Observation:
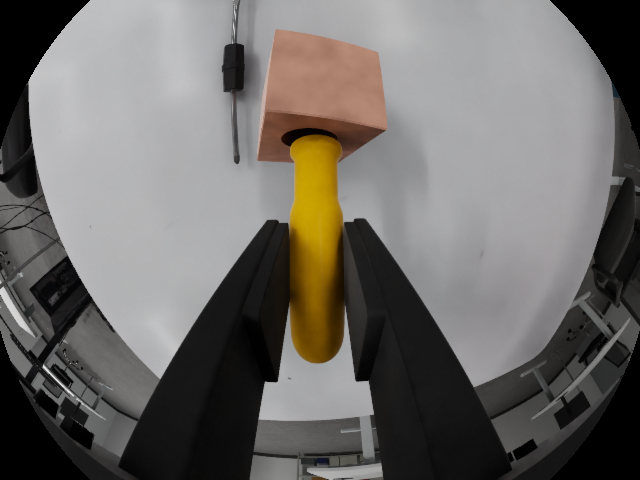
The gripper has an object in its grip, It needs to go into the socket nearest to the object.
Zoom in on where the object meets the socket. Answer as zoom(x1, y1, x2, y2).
zoom(190, 90, 440, 340)
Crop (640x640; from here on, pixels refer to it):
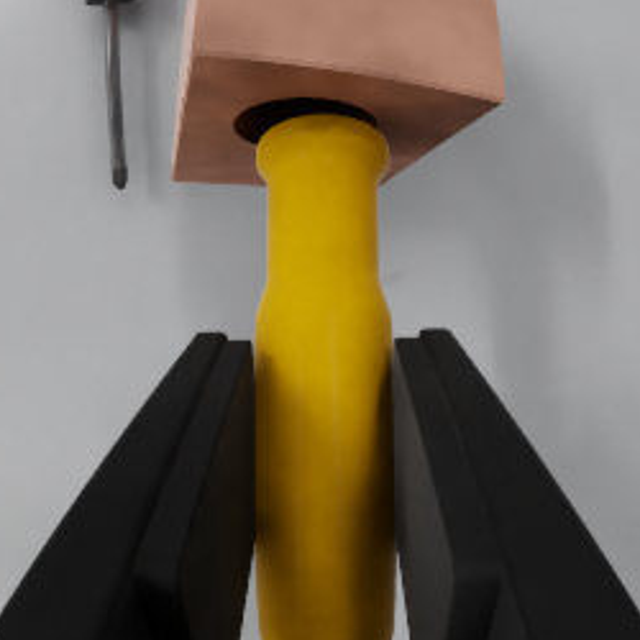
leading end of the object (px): (322, 145)
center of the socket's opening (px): (305, 127)
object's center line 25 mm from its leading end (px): (323, 309)
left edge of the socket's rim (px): (233, 128)
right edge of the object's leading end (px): (388, 146)
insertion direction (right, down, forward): [0.01, -1.00, -0.04]
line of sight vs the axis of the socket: 67°
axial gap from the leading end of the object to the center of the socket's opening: 1.5 mm
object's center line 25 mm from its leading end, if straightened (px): (321, 315)
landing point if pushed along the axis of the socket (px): (322, 136)

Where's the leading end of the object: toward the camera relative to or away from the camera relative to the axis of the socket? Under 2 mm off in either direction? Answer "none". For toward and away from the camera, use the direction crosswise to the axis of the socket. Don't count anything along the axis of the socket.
away

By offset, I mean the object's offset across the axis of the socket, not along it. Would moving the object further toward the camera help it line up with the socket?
Yes

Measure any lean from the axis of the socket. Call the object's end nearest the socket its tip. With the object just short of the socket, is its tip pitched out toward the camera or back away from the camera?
Back away from the camera

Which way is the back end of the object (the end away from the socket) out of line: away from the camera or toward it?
Toward it

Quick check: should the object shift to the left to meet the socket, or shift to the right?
It should shift to the left.
